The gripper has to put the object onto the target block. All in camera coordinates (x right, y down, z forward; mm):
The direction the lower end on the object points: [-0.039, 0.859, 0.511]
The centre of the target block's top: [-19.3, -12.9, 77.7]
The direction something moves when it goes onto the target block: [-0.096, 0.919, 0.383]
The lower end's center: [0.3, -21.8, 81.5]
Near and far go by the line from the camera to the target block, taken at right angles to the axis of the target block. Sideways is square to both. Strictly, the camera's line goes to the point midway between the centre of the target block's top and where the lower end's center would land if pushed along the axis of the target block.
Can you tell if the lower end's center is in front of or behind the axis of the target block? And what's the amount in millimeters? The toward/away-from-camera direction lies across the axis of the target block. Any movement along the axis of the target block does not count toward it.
Behind, 5.1 mm
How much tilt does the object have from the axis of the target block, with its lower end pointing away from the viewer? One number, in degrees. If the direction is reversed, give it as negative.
7.8
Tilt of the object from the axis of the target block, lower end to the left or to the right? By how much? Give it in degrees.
Right, 4.0 degrees
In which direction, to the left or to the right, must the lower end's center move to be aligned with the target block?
Left
